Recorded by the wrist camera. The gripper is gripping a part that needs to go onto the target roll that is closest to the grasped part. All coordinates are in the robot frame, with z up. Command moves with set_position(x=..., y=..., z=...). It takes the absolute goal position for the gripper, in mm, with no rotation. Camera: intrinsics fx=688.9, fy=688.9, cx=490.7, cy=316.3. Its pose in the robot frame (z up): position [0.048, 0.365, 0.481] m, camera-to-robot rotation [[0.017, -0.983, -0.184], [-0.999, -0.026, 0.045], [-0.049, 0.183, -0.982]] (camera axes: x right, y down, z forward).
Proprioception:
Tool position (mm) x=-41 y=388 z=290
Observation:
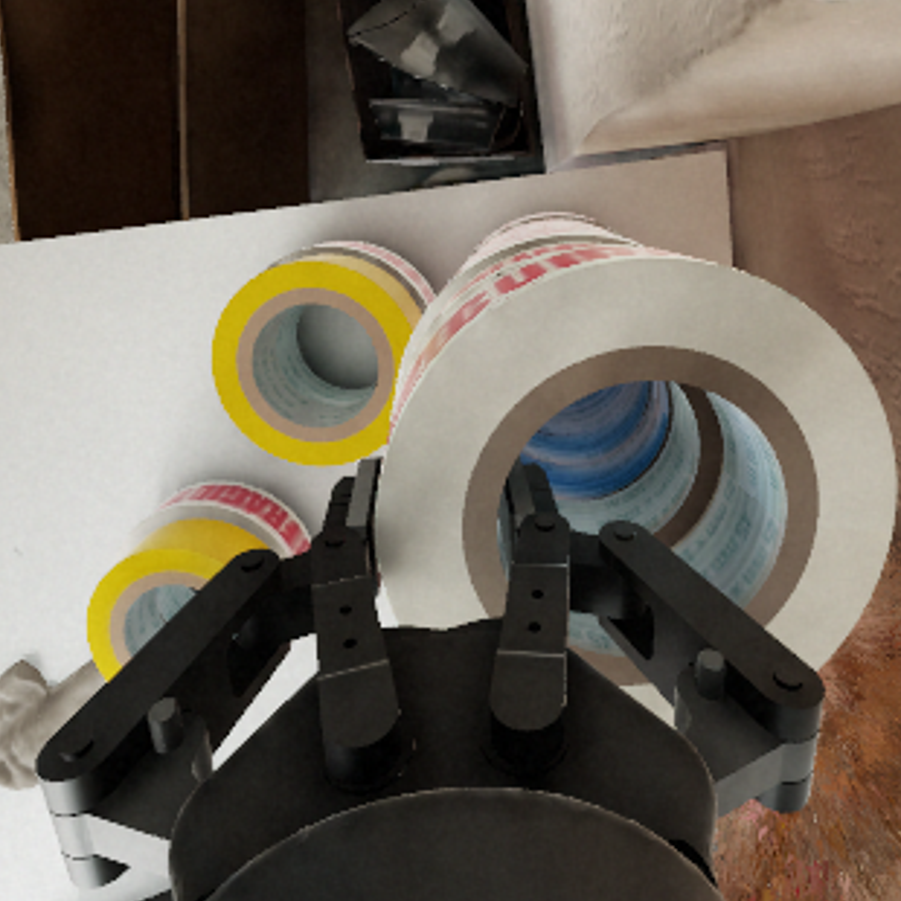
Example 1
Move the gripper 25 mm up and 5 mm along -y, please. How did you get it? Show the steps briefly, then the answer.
Now at x=-41 y=388 z=290
Move by x=0 y=-5 z=25
x: -41 + 0 = -41
y: 388 - 5 = 383
z: 290 + 25 = 315
Final answer: set_position(x=-41, y=383, z=315)
